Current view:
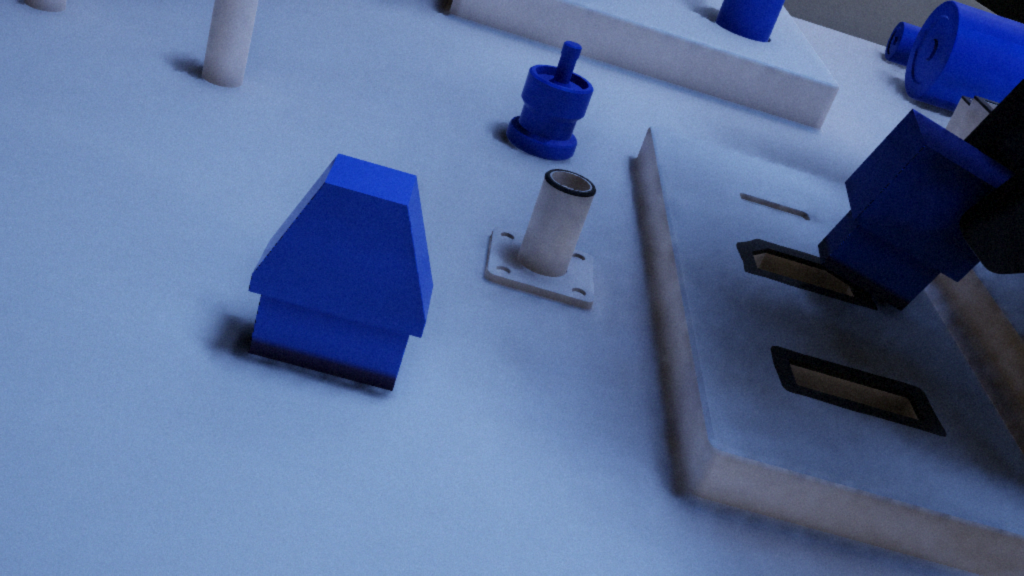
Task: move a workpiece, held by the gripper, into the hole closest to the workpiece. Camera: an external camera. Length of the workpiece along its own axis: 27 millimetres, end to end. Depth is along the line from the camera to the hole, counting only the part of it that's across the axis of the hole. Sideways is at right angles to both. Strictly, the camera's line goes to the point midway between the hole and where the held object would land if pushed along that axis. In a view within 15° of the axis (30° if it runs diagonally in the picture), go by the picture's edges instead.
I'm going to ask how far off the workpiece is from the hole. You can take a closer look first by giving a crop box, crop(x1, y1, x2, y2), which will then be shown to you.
crop(644, 10, 1024, 390)
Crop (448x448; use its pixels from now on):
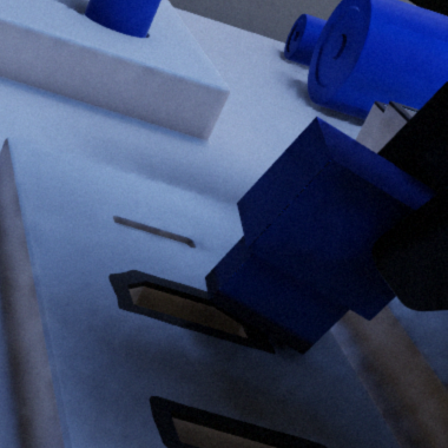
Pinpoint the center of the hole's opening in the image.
[187, 306]
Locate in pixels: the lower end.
[252, 312]
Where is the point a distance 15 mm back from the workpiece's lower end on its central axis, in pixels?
[325, 238]
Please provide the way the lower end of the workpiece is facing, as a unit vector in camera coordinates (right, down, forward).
[-0.49, 0.67, 0.56]
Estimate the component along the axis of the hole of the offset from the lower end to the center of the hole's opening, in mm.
3.0
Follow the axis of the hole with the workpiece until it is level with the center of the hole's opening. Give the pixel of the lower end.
[244, 329]
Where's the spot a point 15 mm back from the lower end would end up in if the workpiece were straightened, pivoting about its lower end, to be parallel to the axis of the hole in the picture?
[299, 220]
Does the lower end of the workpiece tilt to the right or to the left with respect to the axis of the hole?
Left
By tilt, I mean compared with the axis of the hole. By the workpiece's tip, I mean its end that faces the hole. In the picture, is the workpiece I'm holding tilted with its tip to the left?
Yes
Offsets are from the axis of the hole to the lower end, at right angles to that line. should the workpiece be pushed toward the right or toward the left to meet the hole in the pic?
toward the left
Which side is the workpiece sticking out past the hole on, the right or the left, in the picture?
right
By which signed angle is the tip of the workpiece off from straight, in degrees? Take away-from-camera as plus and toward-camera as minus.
+4°
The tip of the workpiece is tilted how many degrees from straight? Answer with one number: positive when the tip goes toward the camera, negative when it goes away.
-4°
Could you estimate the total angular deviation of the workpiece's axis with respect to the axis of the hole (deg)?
16
